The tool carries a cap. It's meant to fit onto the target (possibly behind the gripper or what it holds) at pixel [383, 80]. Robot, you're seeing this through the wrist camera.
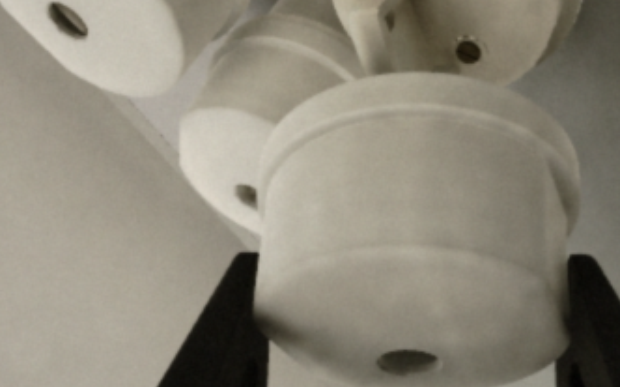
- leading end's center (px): (415,186)
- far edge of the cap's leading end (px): (372,263)
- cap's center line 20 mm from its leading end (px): (411,294)
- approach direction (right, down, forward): [0.40, -0.79, 0.46]
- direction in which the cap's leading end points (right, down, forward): [0.08, -0.86, 0.50]
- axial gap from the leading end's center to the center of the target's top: 0.0164 m
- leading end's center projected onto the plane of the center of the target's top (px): (448,116)
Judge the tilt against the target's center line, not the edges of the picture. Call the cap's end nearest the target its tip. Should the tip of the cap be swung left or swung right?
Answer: It should be swung right.
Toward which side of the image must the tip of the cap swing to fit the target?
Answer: Right
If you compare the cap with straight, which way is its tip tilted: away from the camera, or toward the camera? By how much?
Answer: Away from the camera, 5 degrees
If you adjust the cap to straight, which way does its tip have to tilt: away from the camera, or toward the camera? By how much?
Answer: Toward the camera, 5 degrees
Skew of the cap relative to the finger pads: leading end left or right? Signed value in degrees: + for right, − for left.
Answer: 1
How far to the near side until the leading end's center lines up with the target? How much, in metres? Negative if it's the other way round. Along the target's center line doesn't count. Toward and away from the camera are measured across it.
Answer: 0.0006
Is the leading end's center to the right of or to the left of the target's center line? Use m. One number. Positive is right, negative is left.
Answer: 0.0129
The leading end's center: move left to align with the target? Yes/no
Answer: yes
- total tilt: 19°
